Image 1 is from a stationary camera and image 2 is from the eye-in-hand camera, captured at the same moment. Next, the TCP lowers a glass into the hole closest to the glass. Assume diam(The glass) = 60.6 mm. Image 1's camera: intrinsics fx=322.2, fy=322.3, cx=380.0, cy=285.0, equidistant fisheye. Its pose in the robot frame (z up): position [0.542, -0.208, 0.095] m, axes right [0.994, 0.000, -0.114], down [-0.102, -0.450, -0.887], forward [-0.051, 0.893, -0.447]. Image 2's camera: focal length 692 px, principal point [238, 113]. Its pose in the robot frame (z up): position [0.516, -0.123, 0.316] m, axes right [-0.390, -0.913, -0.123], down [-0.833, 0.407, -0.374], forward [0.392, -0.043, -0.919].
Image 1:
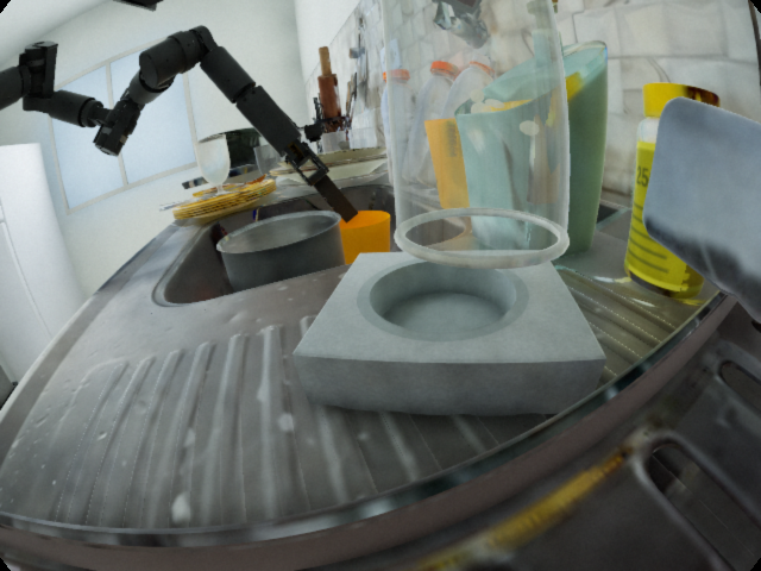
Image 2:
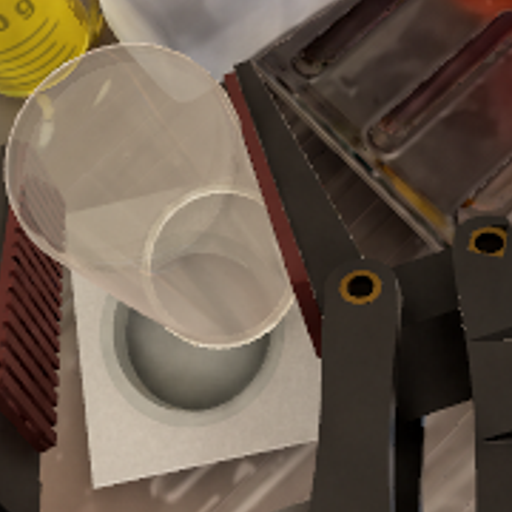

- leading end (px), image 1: [481, 236]
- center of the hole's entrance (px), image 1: [442, 289]
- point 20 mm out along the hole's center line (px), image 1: [441, 246]
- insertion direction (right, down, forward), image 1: [0.11, 0.89, 0.45]
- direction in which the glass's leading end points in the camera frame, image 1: [0.10, 0.90, 0.43]
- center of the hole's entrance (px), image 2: [191, 324]
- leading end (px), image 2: [221, 262]
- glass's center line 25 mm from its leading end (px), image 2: [208, 249]
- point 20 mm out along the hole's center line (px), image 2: [181, 319]
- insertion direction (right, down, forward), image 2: [0.12, 0.37, 0.92]
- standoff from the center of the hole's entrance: 31.3 mm
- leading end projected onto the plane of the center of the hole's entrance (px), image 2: [232, 276]
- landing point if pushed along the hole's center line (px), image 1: [479, 313]
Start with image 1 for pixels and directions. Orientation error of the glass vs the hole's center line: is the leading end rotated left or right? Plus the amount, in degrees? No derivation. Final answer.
1 degree left
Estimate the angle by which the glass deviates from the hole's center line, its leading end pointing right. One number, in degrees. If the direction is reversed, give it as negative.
-1
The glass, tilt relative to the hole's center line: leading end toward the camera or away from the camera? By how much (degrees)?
1 degree toward
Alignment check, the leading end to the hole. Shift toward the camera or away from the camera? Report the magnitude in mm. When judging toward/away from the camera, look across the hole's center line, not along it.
19.9 mm away
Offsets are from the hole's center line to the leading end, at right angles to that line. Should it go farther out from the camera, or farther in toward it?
Farther out from the camera, 19.9 mm.
